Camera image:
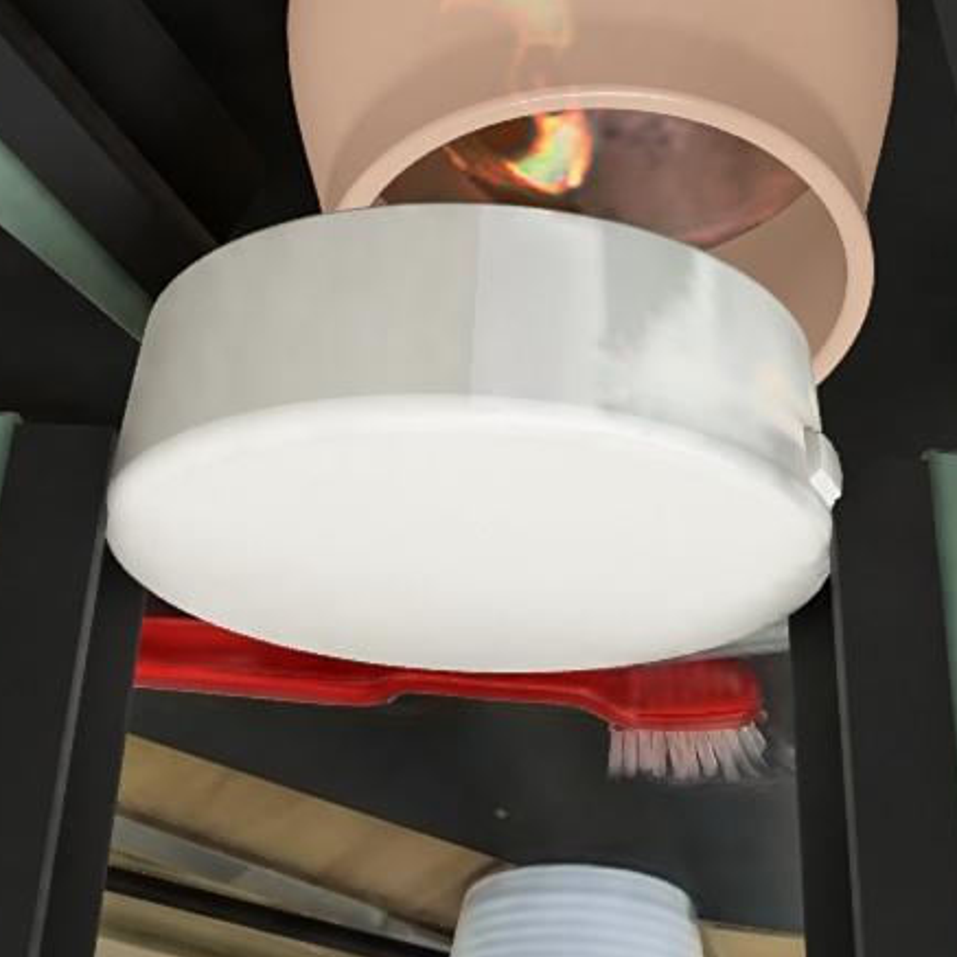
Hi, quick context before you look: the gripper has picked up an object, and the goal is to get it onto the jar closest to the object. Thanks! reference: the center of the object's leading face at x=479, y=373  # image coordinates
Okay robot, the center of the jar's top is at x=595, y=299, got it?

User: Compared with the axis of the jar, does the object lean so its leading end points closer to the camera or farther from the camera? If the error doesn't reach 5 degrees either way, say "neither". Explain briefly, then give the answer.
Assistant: Leading end at x=479, y=373
10 mm back along its center line: x=473, y=482
If it were straight, that would be at x=474, y=468
The difference has a component of 16.7 px farther from the camera
At about 7.23 px/mm, that's 16.7 / 7.23 = 2.3 mm
Its back end leans asin(2.3 / 10) = 13° that way, so its leading end points closer to the camera
Answer: closer

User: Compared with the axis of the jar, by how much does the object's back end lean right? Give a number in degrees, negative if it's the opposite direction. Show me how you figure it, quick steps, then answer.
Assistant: Leading end at x=479, y=373
10 mm back along its center line: x=473, y=482
If it were straight, that would be at x=474, y=468
The difference has a component of 2.1 px left
At about 12.18 px/mm, that's 2.1 / 12.18 = 0.2 mm
Its back end leans asin(0.2 / 10) = 1° that way, so its leading end points right
Answer: -1
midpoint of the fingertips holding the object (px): x=475, y=437
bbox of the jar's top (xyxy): [320, 93, 872, 463]
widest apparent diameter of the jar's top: 552 px
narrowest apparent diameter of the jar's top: 369 px
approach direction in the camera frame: [0.02, -0.72, 0.69]
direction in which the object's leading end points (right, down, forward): [0.03, -0.86, 0.51]
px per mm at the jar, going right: 11.1
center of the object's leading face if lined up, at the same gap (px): x=596, y=379
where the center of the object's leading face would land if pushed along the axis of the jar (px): x=482, y=293
